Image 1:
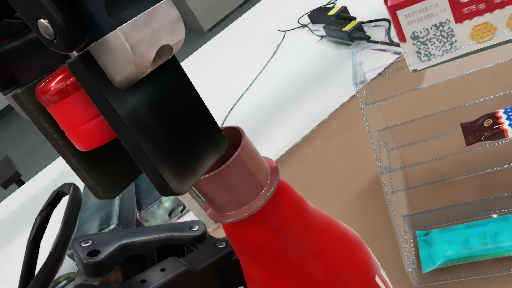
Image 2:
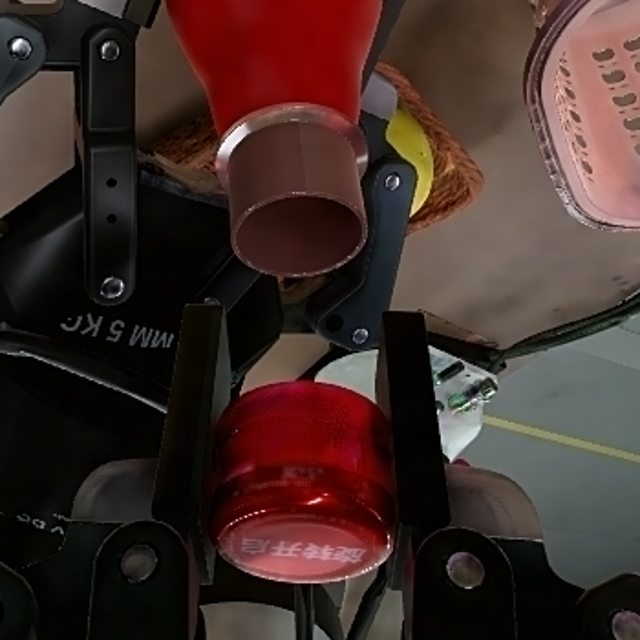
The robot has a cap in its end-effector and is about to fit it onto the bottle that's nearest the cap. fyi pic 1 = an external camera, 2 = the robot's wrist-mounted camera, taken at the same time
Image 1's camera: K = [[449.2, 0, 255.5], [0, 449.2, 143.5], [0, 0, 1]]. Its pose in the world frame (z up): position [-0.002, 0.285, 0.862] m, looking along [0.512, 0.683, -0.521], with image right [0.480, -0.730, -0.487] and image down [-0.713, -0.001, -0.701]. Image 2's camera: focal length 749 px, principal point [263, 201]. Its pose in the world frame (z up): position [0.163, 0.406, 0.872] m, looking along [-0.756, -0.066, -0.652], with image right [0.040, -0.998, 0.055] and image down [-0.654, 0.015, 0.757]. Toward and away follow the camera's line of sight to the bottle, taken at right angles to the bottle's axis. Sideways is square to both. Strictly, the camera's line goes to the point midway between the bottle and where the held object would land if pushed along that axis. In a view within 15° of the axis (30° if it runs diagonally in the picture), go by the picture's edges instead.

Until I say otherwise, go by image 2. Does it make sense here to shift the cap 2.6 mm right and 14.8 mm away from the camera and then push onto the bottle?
No. That move goes the wrong way. Tilt the cap's tail end 5° right and 8° away from the camera, pivoting on its leading end. Shift the cap 2.6 mm right and 14.8 mm toward the camera. Then push it straight on.
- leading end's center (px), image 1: [124, 119]
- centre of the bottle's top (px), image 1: [212, 150]
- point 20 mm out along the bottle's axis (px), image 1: [175, 103]
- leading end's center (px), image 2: [302, 430]
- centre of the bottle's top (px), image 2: [299, 238]
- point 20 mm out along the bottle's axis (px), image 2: [310, 340]
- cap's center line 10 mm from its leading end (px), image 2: [302, 489]
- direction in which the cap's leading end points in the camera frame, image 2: [0.04, -0.66, 0.75]
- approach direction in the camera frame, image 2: [-0.05, -0.76, 0.65]
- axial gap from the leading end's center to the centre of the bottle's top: 27.8 mm
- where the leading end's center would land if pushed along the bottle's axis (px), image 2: [289, 287]
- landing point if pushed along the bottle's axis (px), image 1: [184, 187]

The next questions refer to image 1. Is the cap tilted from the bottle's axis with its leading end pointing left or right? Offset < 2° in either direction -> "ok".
left
